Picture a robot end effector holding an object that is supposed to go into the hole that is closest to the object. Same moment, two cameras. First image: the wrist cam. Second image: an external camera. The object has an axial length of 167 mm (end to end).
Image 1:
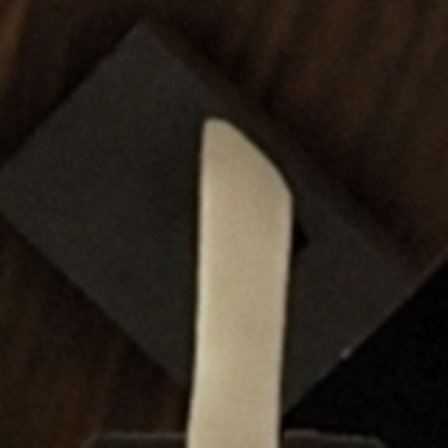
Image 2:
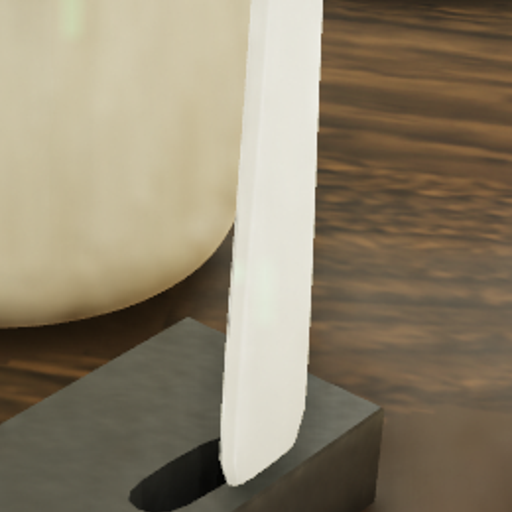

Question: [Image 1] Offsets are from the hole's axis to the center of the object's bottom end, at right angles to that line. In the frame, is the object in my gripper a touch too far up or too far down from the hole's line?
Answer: up
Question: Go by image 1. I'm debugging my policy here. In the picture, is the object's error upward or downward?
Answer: Upward
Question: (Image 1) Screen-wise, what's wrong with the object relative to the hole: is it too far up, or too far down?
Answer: It's too far up on the screen.
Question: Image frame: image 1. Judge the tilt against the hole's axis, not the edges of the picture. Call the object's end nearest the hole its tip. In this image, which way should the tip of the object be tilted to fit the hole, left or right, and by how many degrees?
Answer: Right, 5 degrees
